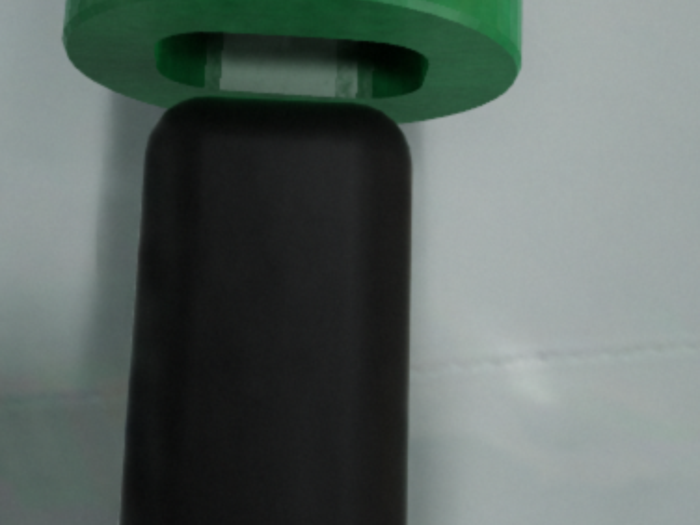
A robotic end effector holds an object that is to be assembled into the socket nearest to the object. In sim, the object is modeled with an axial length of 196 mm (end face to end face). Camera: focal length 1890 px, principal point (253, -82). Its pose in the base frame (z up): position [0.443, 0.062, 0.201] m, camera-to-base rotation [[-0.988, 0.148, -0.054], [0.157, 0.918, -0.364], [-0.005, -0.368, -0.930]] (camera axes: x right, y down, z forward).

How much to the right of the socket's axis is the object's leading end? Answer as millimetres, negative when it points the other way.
-0.5

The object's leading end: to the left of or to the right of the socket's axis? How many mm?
left, 0.5 mm

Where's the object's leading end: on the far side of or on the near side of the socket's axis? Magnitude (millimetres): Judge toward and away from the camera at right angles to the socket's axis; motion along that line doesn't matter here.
far side, 0.1 mm

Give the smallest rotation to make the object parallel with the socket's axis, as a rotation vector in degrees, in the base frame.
[-1, 0, -1]

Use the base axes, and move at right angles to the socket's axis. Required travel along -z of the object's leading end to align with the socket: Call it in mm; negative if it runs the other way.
-0.1

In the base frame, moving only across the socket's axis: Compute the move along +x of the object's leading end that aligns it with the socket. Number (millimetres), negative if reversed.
-0.5

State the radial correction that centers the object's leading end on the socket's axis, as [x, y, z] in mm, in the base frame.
[-0.5, 0.1, 0.1]

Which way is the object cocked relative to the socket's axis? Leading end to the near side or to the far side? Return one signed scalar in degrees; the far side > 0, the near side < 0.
+1

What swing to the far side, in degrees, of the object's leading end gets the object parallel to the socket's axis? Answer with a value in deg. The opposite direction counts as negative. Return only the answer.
-1

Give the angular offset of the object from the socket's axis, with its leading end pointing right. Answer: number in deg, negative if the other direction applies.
-1

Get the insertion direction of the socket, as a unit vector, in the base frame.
[-0.22, -0.98, 0.00]
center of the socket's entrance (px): (290, 66)
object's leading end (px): (280, 110)
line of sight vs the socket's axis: 73°
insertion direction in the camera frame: [0.06, -0.93, 0.37]
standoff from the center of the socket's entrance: 3.0 mm
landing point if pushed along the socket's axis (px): (282, 66)
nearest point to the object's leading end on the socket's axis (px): (287, 110)
